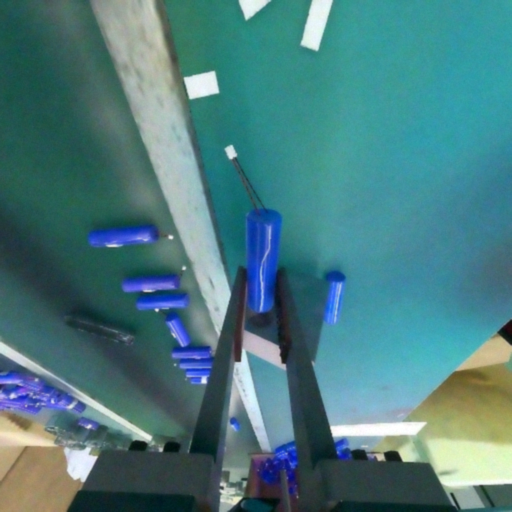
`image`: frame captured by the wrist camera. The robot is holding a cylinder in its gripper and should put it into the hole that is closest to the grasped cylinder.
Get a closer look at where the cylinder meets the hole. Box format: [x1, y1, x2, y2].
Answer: [210, 230, 340, 360]
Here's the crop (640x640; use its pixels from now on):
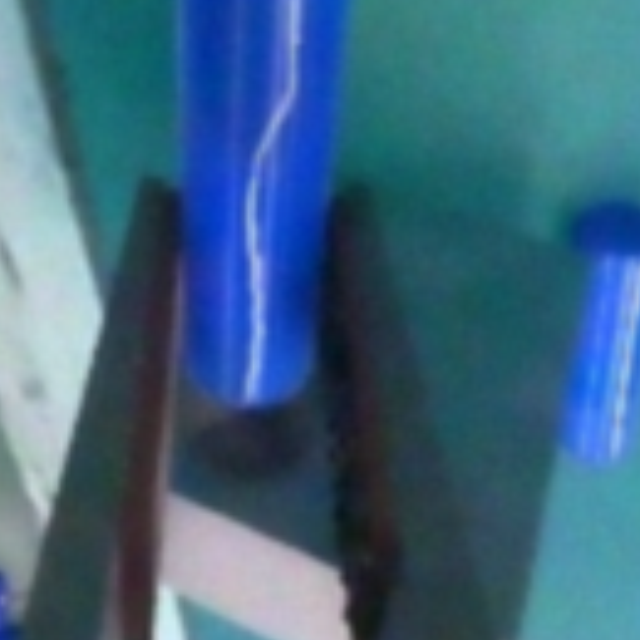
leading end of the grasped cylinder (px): (247, 359)
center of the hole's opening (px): (247, 421)
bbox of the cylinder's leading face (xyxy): [184, 312, 310, 412]
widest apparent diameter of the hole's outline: 137 px
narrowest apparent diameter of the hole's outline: 113 px
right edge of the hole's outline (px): (315, 431)
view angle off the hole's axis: 37 deg
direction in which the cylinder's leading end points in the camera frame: [-0.01, 0.80, 0.60]
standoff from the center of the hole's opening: 10.2 mm
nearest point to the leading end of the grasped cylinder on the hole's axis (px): (253, 376)

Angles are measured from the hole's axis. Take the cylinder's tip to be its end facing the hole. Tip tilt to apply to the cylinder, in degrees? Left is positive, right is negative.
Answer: +3°

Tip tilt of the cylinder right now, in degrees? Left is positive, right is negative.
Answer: -3°

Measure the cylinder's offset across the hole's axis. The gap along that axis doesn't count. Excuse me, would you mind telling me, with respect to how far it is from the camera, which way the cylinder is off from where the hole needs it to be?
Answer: Too far from the camera

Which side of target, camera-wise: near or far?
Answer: Far.

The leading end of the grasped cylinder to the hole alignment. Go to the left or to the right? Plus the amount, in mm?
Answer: right, 1.0 mm
